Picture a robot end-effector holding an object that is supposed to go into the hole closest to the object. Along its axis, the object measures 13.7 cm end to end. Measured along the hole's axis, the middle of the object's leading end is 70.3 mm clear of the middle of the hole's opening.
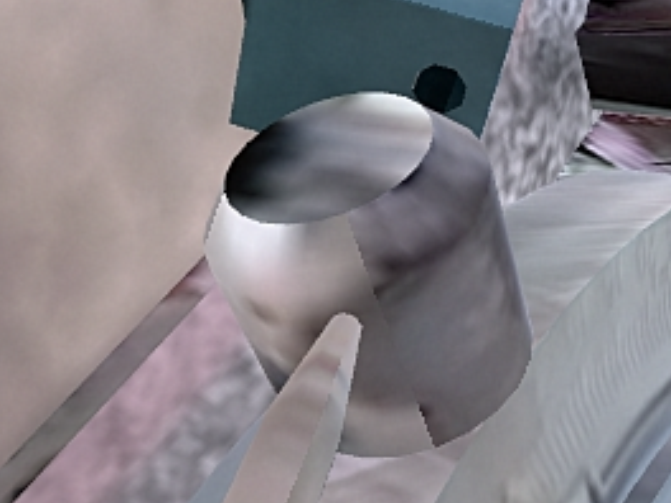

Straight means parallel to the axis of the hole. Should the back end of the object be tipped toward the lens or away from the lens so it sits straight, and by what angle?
Away from the lens, 4°

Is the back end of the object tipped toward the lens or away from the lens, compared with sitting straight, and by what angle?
Toward the lens, 4°

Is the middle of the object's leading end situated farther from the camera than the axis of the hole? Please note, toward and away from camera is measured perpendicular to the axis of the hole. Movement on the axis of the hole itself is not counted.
no

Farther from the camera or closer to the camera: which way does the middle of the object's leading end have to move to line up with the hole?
farther

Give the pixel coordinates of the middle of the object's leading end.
[346, 326]

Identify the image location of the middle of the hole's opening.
[439, 89]

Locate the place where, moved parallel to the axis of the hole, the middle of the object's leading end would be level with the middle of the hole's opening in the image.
[445, 77]

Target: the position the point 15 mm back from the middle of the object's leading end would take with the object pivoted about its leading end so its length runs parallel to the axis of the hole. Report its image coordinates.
[312, 410]

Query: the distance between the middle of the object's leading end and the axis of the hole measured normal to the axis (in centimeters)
0.27
